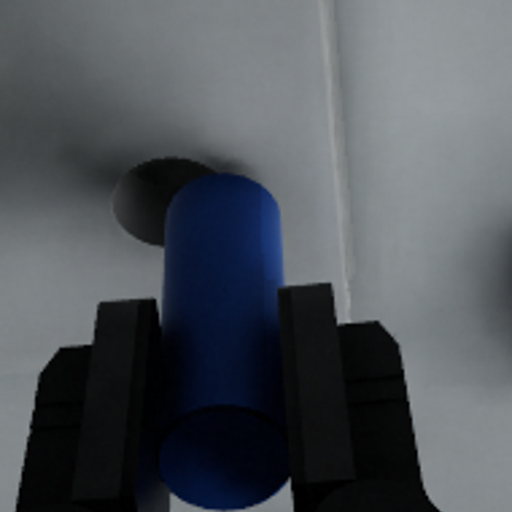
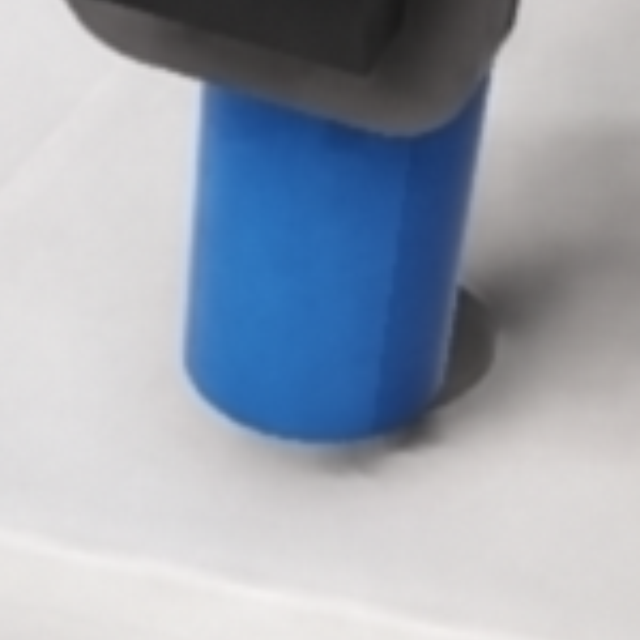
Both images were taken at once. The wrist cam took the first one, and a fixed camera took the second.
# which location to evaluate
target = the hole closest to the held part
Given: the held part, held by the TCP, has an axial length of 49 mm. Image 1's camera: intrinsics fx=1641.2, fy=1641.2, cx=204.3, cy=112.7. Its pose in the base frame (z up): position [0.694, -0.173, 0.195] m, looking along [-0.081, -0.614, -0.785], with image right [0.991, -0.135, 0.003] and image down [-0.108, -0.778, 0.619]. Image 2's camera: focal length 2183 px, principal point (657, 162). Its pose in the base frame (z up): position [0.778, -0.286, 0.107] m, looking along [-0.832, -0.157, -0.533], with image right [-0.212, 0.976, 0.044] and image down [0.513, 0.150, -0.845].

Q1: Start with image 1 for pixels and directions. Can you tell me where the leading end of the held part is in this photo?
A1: (223, 219)
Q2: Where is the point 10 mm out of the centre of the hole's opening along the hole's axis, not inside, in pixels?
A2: (170, 252)
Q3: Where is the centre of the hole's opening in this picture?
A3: (171, 204)
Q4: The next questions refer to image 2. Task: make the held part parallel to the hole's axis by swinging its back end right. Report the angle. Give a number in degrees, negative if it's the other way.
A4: -7
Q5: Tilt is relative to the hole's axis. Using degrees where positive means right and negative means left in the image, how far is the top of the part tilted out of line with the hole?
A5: 7°
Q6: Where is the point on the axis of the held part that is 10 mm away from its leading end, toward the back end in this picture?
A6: (329, 232)
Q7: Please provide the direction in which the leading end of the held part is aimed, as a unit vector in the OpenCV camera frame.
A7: [-0.18, 0.81, 0.56]
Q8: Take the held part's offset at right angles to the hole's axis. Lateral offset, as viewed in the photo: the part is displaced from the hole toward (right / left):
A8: Left
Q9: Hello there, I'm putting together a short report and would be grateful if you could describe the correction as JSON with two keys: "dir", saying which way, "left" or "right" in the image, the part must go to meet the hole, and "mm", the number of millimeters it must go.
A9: {"dir": "right", "mm": 3}
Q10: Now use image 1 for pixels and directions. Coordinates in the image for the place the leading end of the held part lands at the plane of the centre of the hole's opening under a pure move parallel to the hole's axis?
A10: (223, 203)
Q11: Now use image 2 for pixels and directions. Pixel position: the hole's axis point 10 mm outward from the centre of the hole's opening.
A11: (364, 211)
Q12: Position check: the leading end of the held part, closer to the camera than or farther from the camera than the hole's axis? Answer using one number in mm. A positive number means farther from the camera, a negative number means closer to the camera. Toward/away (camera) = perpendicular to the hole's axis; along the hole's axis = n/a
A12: -6
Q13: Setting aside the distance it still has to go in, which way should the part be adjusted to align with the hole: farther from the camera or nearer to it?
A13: Farther
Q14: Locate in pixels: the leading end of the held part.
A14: (314, 360)
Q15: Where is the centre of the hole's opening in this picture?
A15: (368, 339)
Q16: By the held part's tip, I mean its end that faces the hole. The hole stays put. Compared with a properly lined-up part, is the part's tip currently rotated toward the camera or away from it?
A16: The tip is rotated 3° away from the camera.
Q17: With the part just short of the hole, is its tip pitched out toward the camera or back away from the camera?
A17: Back away from the camera
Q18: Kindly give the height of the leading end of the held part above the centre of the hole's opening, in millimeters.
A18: 3
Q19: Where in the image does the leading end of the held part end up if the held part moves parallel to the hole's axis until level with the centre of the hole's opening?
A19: (316, 403)
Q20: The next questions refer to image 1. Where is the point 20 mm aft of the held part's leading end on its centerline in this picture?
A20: (223, 306)
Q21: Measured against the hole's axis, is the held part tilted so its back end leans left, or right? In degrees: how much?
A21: 1° left
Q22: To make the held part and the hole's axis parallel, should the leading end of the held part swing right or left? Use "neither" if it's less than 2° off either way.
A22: neither
